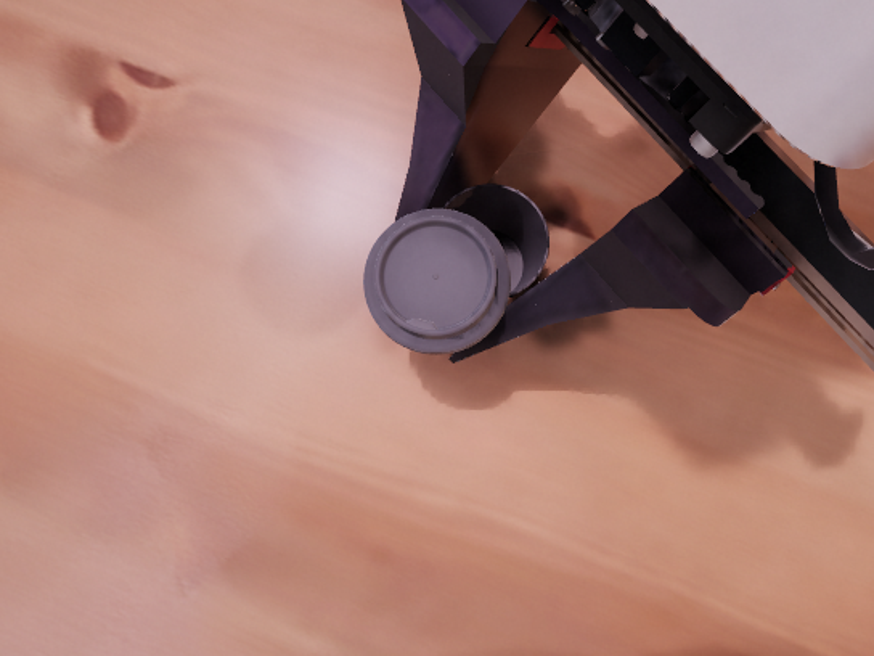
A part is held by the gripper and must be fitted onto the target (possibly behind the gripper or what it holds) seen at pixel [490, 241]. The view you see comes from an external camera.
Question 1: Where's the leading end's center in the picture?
(437,281)

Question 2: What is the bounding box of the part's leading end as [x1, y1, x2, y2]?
[364, 211, 510, 354]

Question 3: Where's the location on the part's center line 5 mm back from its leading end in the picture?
(436,277)

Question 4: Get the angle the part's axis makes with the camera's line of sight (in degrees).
13

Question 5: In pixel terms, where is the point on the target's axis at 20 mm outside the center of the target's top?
(492,223)

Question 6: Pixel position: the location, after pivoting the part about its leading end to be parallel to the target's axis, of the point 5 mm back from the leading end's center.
(436,278)

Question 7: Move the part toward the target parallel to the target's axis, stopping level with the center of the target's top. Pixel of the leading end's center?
(438,286)

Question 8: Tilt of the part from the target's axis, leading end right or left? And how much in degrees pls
1° right

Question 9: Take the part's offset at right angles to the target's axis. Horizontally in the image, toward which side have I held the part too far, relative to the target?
The left.

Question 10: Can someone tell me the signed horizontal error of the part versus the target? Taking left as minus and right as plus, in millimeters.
-13.5 mm

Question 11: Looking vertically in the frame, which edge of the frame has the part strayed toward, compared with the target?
The bottom edge

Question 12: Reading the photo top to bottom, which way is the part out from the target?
Toward the bottom

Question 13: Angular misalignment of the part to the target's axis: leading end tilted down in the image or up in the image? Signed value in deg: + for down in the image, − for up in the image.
+4

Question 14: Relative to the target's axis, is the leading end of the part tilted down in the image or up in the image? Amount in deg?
4° down
